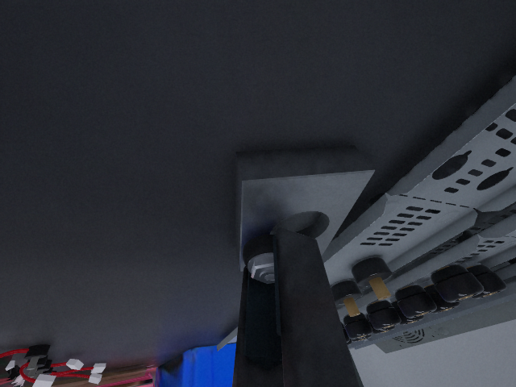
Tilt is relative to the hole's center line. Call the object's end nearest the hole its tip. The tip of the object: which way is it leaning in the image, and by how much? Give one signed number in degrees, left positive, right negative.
-9°

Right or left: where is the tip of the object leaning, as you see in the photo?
right

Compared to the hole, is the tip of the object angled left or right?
Right.

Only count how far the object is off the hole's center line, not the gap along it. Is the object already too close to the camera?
No

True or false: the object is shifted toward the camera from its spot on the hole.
False

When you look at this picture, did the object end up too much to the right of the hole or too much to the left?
left

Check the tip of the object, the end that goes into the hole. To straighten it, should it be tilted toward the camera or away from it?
Toward the camera
